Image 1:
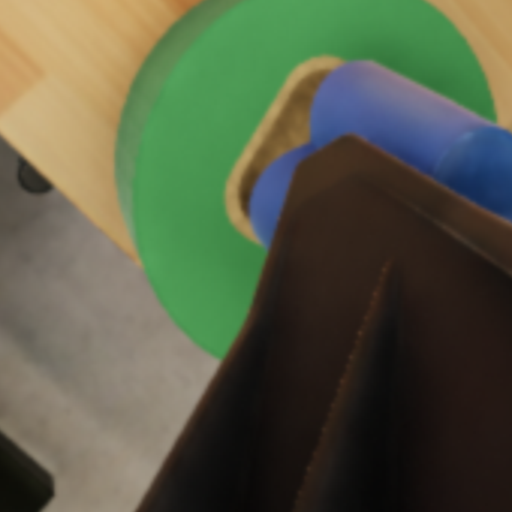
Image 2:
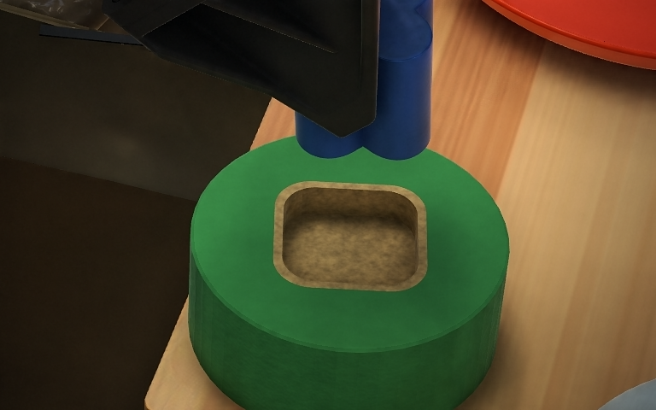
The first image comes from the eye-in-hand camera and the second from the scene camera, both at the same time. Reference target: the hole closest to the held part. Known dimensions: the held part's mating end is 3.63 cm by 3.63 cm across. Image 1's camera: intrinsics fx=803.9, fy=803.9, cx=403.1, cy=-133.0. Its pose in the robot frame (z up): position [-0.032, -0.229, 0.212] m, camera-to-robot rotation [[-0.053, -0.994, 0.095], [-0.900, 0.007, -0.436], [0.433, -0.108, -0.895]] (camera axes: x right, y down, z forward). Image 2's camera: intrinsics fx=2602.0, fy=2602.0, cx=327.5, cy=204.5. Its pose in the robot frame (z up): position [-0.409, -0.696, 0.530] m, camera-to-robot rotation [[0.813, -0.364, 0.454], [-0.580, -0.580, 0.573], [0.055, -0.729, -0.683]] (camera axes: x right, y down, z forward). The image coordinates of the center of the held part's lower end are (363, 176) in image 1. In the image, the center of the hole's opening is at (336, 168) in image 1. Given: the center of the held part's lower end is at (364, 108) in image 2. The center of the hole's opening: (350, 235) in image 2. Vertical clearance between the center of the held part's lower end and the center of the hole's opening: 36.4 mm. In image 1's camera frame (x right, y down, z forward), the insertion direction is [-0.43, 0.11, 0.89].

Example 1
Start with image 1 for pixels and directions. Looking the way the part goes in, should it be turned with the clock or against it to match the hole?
Against it
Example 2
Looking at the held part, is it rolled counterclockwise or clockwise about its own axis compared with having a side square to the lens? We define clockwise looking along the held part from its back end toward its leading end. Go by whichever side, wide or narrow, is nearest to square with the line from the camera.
Counterclockwise
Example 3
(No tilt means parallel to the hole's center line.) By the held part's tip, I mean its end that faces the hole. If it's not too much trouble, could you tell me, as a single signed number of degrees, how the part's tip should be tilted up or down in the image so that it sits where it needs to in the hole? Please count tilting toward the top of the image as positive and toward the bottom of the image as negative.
-8°
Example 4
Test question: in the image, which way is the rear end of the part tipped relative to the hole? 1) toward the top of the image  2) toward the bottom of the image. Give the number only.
2
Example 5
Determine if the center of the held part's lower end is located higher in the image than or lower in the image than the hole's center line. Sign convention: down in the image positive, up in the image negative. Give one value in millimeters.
-7
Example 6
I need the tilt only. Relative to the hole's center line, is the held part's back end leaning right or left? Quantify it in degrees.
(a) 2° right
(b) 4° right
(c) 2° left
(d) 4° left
b
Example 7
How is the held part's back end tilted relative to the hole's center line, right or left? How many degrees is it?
Right, 4°
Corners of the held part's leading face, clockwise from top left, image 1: (348, 40), (477, 136), (376, 308), (227, 224)
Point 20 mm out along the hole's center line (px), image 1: (371, 190)
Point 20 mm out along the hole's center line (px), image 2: (354, 181)
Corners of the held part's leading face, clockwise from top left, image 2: (300, 57), (432, 60), (430, 161), (293, 158)
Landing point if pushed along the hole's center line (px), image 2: (356, 207)
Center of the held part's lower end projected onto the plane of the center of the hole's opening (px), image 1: (299, 138)
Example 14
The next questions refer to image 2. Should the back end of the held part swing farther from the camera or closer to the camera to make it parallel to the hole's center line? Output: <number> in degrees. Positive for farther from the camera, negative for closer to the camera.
8
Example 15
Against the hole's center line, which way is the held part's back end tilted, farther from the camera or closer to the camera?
Closer
